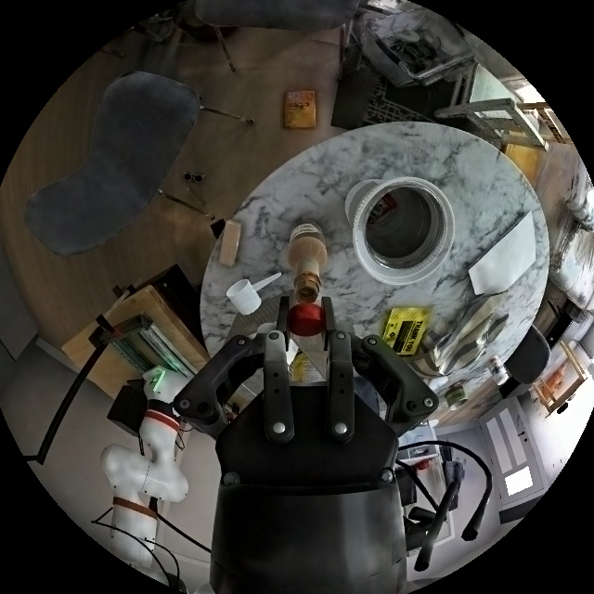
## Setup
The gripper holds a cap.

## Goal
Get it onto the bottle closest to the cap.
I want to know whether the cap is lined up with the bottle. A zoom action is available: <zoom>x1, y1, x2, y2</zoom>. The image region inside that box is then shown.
<zoom>240, 230, 340, 330</zoom>
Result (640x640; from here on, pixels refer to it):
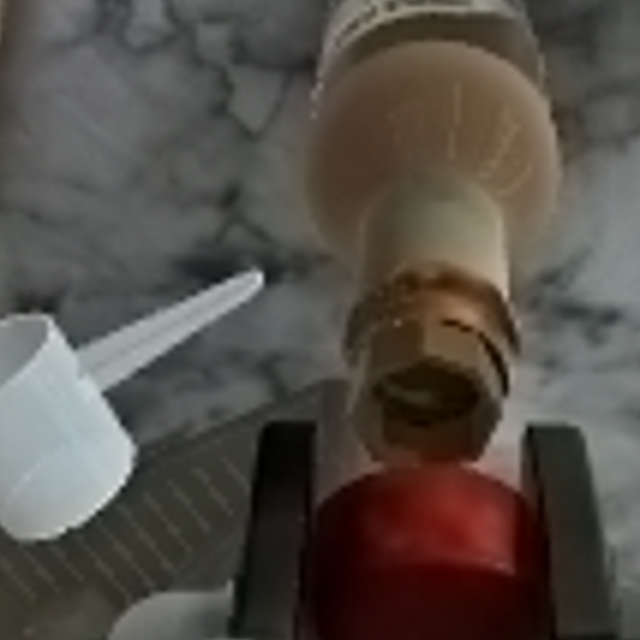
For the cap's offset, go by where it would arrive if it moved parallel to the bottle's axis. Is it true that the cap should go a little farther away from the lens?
Yes
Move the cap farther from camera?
Yes
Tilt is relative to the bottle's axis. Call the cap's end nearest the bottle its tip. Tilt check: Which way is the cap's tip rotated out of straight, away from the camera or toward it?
The tip is rotated 13.2° toward the camera.
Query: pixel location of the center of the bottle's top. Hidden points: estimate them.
(424, 417)
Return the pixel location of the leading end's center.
(421, 531)
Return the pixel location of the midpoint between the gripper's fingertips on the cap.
(420, 486)
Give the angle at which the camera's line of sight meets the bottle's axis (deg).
34.7 degrees
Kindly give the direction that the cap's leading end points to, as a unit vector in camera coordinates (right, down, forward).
[0.04, -0.75, 0.66]
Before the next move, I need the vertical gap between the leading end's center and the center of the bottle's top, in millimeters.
36.4 mm
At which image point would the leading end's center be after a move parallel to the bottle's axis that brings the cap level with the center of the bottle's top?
(423, 360)
